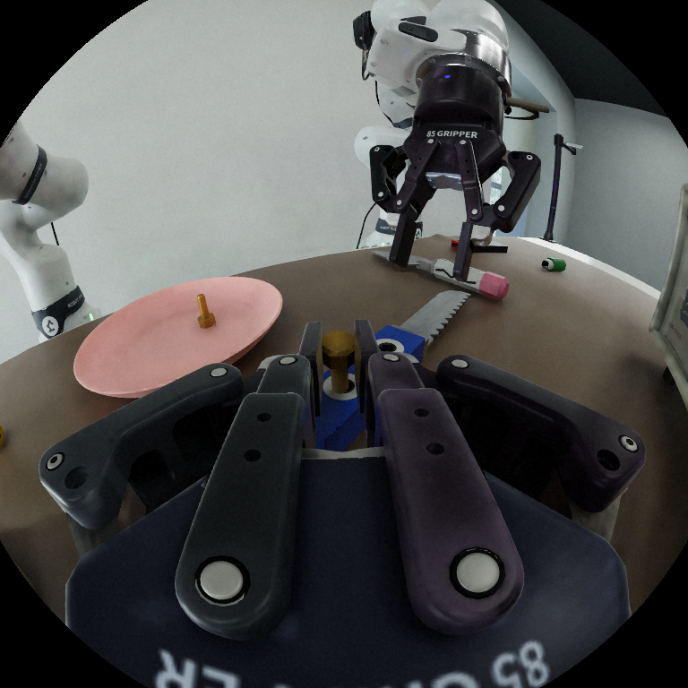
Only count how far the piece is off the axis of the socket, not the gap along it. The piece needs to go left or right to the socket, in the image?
Right
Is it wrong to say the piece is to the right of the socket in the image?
Yes
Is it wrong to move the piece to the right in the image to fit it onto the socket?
No
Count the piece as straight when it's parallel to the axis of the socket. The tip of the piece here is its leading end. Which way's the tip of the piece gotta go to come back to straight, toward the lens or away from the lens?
Toward
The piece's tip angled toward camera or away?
away
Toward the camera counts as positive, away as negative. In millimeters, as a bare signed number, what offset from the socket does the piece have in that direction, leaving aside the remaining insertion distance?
5.5
